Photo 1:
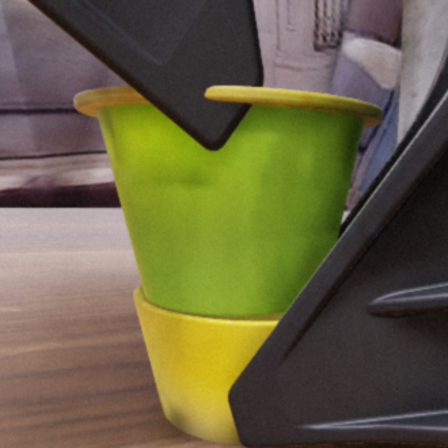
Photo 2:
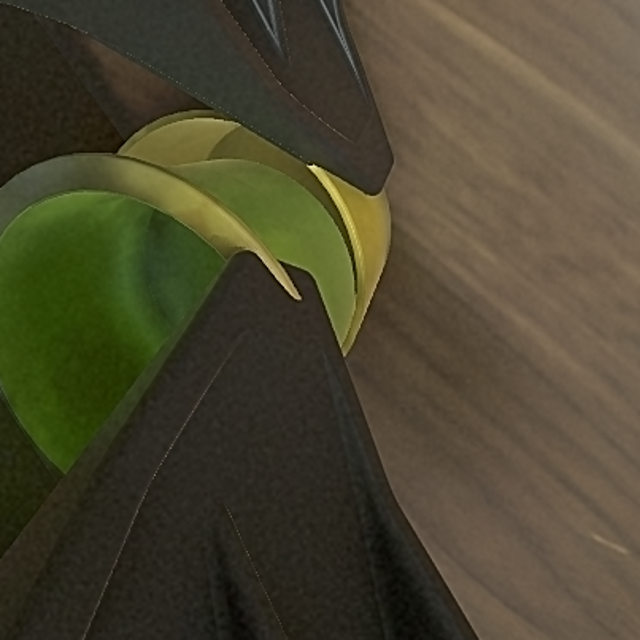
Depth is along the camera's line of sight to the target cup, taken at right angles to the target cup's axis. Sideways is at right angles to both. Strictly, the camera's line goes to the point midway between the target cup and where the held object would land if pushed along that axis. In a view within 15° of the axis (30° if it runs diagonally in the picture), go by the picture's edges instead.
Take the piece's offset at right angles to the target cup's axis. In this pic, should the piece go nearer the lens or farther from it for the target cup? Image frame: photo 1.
Farther
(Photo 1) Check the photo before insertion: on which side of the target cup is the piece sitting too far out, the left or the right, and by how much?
The left, 3.5 mm
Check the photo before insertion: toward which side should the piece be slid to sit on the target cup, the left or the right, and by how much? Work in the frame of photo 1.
The right, 3.5 mm
